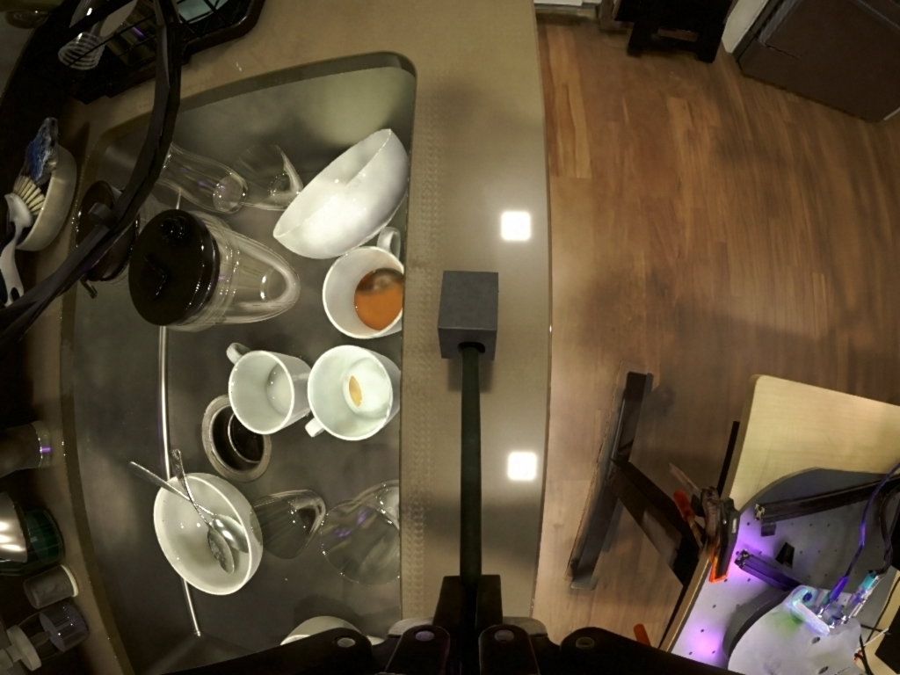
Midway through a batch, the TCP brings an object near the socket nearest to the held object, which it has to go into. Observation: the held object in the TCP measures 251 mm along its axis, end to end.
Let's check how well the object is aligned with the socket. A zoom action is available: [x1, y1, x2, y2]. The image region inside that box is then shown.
[400, 300, 500, 400]
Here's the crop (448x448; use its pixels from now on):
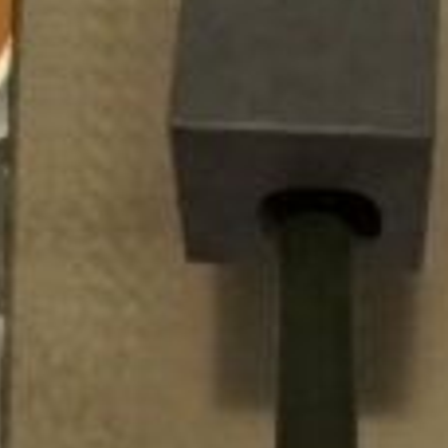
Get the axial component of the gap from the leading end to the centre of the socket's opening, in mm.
2.9
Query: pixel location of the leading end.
(314, 230)
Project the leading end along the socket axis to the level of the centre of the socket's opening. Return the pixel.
(316, 206)
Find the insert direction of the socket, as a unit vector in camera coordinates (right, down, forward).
[0.08, -0.86, 0.51]
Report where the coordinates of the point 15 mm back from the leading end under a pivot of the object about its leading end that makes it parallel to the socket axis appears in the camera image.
(306, 365)
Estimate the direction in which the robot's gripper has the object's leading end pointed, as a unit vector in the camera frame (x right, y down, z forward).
[0.02, -0.73, 0.68]
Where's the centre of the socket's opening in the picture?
(319, 220)
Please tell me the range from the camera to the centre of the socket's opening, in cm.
19.2 cm
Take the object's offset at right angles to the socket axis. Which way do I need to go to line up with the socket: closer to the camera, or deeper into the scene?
Deeper into the scene.
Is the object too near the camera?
Yes
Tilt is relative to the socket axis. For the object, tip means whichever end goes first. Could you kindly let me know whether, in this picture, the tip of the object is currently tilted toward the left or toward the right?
The tip is tilted toward the left.
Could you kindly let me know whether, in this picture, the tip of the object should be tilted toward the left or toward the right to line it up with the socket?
The tip should be tilted toward the right.
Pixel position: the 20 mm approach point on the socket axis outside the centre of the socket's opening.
(308, 397)
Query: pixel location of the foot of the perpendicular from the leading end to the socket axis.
(317, 245)
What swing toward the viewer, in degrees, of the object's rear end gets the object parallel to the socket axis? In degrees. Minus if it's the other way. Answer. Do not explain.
-11.8
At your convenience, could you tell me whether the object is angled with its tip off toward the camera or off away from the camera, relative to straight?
Away
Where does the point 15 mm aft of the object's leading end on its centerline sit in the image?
(316, 349)
